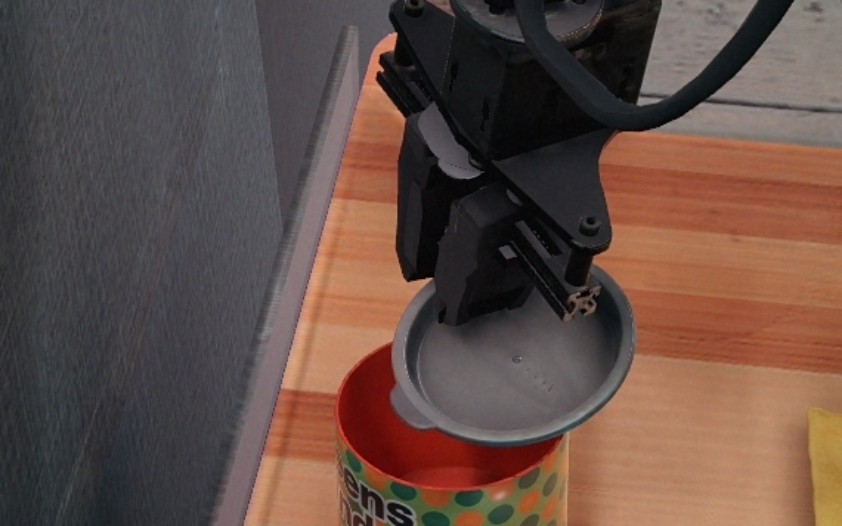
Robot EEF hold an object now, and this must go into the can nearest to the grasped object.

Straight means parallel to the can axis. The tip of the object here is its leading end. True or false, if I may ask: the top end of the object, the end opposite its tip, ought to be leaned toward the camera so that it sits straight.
False
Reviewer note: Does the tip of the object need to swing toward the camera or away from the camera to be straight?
The tip needs to swing 11° toward the camera.
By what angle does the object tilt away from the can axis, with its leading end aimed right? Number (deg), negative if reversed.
9
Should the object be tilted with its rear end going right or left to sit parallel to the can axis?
right
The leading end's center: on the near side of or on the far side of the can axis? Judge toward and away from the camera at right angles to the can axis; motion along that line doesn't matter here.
far side
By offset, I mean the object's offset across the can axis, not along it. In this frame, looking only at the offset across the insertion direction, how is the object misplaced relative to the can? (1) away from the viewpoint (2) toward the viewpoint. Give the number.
1
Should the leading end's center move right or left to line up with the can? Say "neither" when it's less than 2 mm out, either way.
left
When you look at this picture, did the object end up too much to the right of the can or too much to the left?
right
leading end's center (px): [516, 356]
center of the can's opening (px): [452, 407]
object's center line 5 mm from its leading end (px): [513, 345]
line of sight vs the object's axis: 38 deg
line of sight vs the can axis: 47 deg
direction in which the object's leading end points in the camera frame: [0.16, 0.62, 0.77]
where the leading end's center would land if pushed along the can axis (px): [516, 390]
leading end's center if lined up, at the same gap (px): [452, 373]
